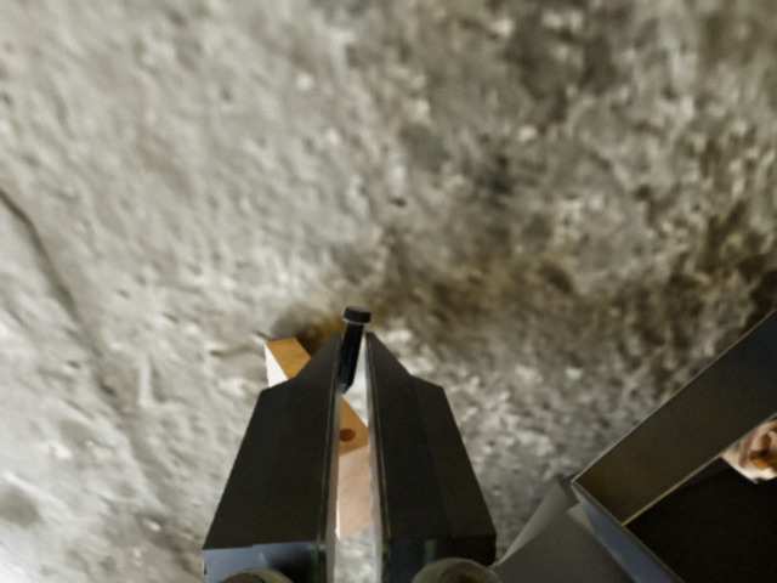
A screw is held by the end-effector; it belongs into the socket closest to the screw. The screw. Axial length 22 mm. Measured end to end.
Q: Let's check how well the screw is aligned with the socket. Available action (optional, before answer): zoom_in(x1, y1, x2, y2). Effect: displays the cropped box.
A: zoom_in(200, 280, 430, 510)
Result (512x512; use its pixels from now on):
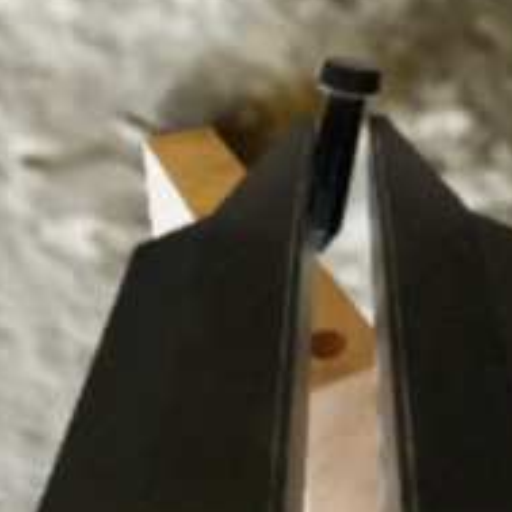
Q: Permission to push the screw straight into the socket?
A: No. Tilt the screw's rear end 12° to the left and 12° nearer to the camera, pivoting on its leading end. Shift the screw 0.7 mm to the right and 4.7 mm further from the camera. Then push it straight in.
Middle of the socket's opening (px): (325, 344)
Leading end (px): (317, 252)
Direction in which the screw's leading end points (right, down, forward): [-0.19, 0.98, 0.11]
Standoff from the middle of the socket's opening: 16.8 mm
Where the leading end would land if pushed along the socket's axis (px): (320, 371)
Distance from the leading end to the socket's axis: 4.7 mm
